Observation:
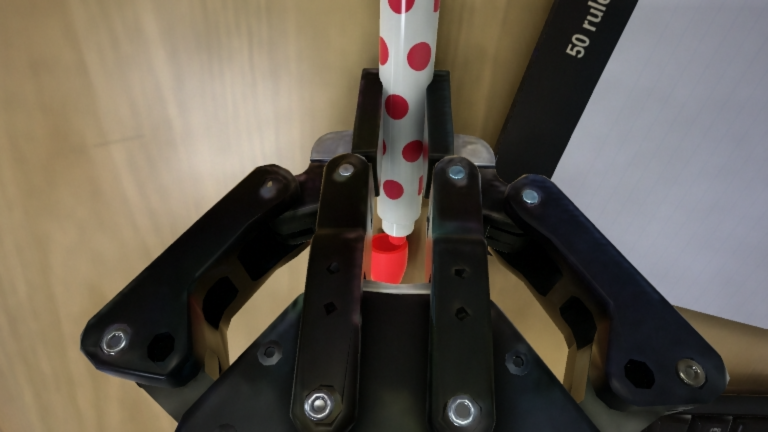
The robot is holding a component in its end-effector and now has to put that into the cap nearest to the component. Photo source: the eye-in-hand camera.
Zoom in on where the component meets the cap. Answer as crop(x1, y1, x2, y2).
crop(330, 110, 490, 270)
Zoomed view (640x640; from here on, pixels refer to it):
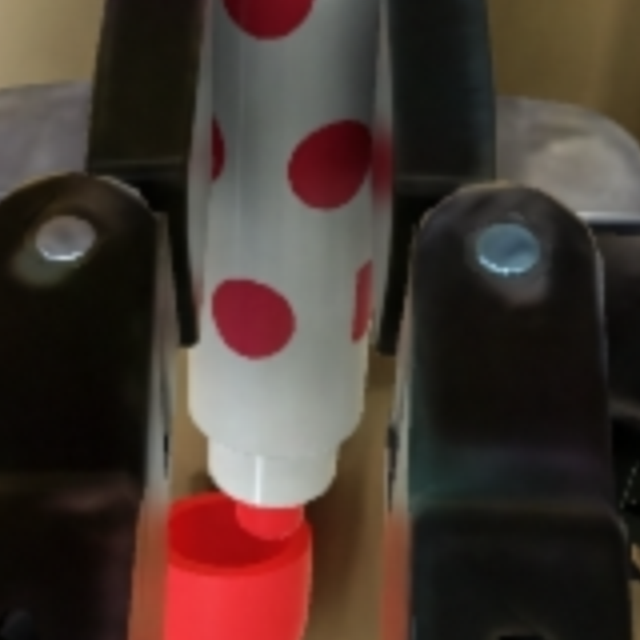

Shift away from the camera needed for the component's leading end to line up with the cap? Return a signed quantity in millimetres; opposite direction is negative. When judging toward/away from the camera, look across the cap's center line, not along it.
2.5

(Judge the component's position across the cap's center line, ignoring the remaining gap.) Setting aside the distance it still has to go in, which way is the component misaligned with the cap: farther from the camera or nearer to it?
Nearer

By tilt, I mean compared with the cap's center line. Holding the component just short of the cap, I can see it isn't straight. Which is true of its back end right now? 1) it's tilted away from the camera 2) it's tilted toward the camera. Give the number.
2

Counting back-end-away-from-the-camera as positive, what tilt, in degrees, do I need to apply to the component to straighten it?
10 degrees

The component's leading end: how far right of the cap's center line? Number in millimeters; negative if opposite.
4.2
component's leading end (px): (269, 524)
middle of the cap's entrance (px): (228, 533)
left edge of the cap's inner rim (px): (164, 531)
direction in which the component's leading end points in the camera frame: [-0.02, 0.80, 0.61]
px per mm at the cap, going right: 9.6
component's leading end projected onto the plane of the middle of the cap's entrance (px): (268, 546)
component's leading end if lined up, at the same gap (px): (228, 511)
